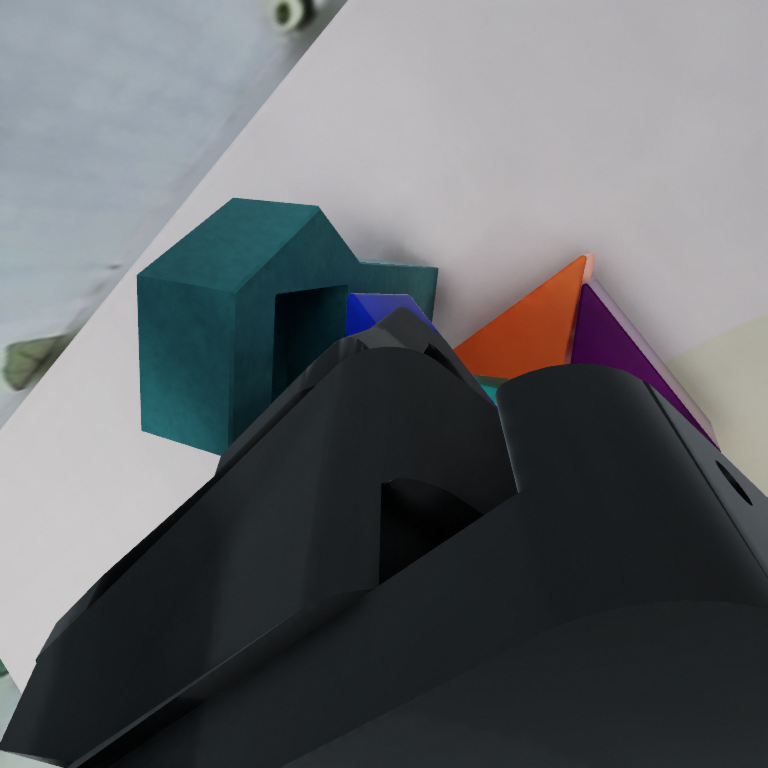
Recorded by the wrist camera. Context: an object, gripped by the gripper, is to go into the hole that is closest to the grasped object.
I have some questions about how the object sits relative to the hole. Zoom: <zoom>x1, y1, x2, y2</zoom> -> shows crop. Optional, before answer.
<zoom>250, 230, 580, 560</zoom>
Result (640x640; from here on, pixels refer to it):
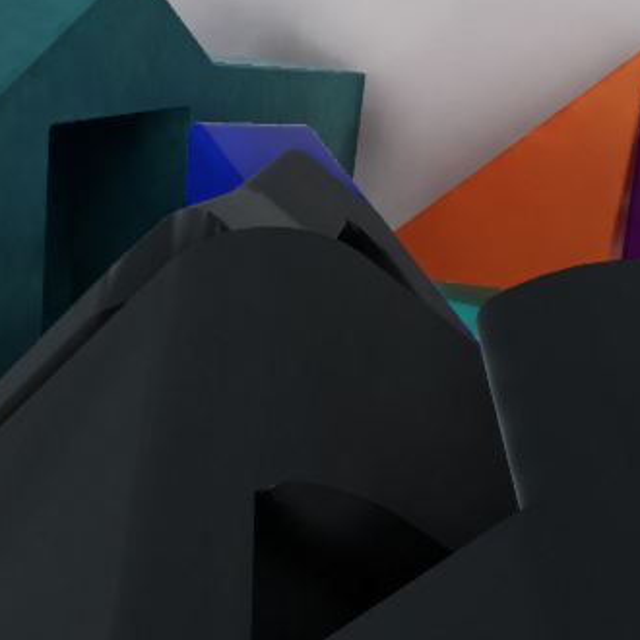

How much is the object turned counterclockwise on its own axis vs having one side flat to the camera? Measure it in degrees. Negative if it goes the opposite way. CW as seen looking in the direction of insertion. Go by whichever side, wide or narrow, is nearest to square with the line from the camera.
8.0

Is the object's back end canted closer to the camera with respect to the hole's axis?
yes

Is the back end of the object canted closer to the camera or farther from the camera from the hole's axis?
closer

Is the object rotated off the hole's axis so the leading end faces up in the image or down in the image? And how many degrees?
down, 4.1°

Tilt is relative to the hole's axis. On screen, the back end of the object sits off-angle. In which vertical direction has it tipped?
Up

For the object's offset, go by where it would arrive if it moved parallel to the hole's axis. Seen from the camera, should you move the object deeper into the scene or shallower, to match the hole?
Shallower

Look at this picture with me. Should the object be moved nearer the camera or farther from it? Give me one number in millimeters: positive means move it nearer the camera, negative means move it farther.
+11 mm

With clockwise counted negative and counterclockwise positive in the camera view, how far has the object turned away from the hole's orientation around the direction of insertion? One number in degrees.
-4.7°

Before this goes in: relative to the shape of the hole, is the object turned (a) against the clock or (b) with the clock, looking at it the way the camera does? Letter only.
b

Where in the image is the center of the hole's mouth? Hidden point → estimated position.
(120, 238)

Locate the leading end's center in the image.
(243, 238)

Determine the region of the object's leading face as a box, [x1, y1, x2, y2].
[175, 122, 300, 371]

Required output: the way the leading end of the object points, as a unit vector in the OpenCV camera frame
[-0.88, -0.13, 0.45]

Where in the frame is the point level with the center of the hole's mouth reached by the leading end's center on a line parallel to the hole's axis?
(168, 223)

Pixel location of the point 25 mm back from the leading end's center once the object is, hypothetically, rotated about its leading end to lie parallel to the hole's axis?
(443, 279)
